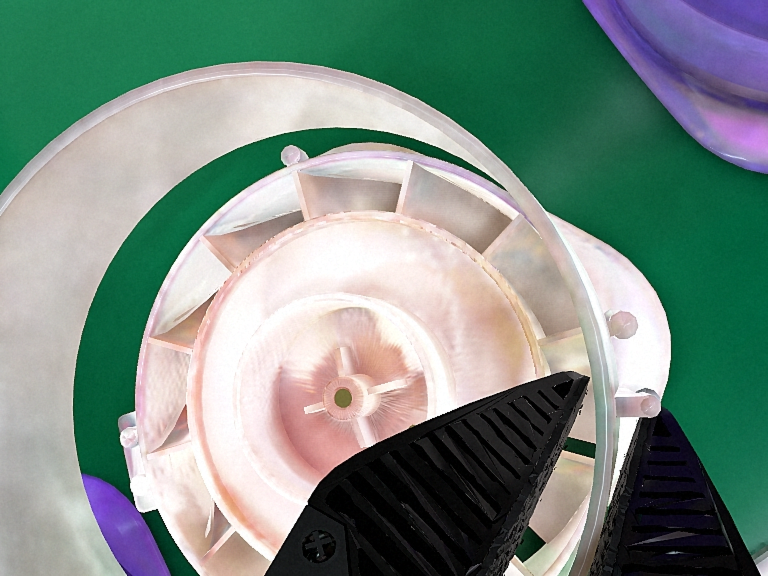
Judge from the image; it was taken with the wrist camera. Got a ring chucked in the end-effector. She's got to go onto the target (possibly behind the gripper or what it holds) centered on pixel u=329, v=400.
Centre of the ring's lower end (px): (321, 400)
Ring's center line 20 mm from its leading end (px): (291, 405)
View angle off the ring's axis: 17°
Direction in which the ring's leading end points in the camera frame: [0.21, 0.08, 0.97]
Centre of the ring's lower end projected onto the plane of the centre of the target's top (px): (332, 398)
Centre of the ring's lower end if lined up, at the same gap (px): (318, 401)

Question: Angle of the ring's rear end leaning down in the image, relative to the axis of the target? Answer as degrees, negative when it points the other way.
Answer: +1

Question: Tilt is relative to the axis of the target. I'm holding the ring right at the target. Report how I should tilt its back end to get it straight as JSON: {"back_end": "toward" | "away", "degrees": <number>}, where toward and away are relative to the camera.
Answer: {"back_end": "away", "degrees": 3}

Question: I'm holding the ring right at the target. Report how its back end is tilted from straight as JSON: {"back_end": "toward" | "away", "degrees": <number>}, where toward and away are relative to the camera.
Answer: {"back_end": "toward", "degrees": 3}

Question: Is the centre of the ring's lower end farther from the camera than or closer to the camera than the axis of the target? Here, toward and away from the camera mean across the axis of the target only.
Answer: Closer
